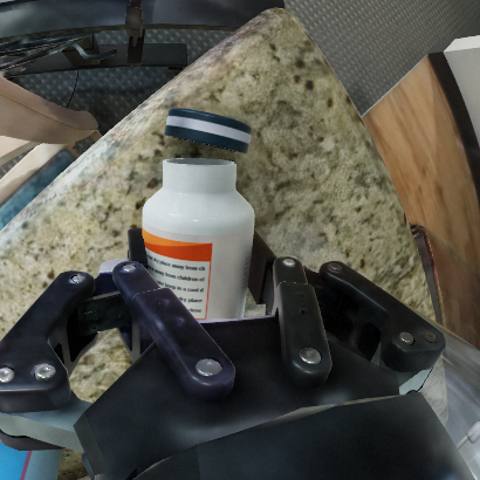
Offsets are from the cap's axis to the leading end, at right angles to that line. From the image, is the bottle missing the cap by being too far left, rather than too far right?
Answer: Yes

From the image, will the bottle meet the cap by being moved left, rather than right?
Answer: No

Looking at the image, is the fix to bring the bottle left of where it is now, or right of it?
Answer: The fix is to bring it right.

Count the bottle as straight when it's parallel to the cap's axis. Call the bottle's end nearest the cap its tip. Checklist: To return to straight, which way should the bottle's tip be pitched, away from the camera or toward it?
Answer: The tip should be pitched 3.5° away from the camera.

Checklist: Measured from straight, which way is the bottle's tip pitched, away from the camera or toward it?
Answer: The tip is pitched 3.5° toward the camera.

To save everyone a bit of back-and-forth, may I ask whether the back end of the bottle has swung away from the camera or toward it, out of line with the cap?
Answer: Away

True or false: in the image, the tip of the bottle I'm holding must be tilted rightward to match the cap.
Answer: True

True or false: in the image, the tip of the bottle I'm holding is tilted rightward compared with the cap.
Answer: False

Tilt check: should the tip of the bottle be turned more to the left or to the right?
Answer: right
